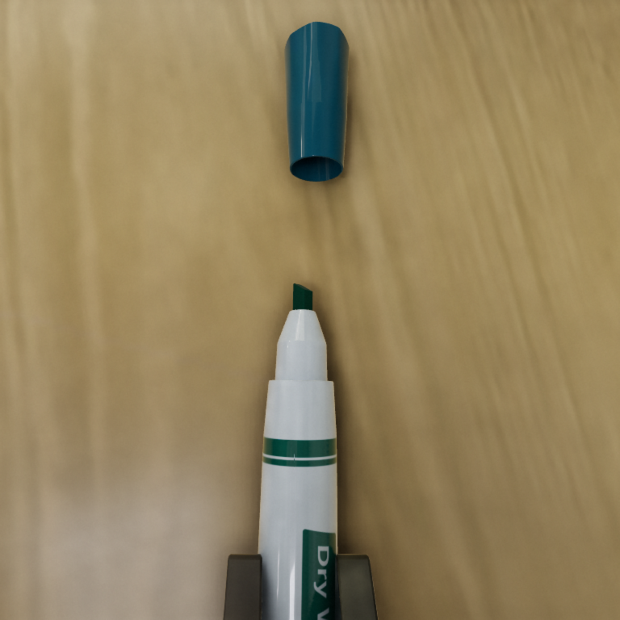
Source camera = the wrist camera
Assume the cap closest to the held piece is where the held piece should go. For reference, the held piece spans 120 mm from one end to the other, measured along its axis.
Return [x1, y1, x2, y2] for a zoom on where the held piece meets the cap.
[200, 120, 490, 410]
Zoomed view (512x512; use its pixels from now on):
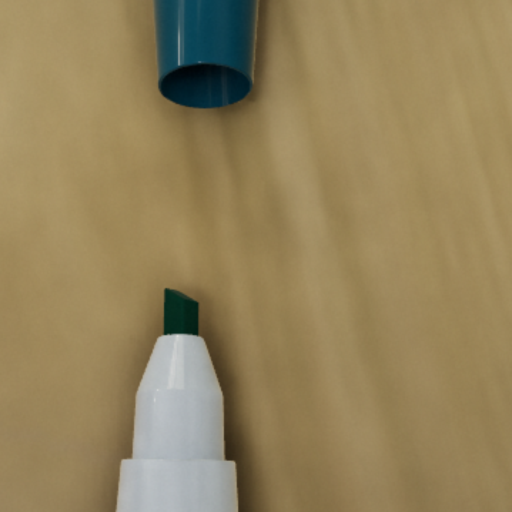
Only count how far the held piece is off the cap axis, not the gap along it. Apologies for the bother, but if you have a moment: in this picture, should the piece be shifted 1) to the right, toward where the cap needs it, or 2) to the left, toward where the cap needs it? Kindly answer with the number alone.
1
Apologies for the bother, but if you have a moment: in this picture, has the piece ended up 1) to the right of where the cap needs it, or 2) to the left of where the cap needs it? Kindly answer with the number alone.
2
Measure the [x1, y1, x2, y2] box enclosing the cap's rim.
[160, 64, 250, 107]
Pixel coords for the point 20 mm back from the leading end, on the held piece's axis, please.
[174, 427]
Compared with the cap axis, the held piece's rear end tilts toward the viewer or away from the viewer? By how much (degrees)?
toward, 1°
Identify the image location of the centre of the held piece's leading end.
[177, 287]
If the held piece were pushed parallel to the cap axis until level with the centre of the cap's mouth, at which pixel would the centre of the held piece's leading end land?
[179, 97]
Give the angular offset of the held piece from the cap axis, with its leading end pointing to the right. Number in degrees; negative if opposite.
1
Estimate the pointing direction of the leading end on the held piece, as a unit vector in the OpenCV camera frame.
[0.02, -0.98, 0.19]
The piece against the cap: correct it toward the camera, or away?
toward the camera
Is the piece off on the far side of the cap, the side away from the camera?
Yes
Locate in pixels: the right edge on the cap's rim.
[250, 87]
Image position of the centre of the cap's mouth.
[205, 87]
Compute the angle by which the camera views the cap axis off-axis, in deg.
63°
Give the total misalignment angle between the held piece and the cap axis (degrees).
1°
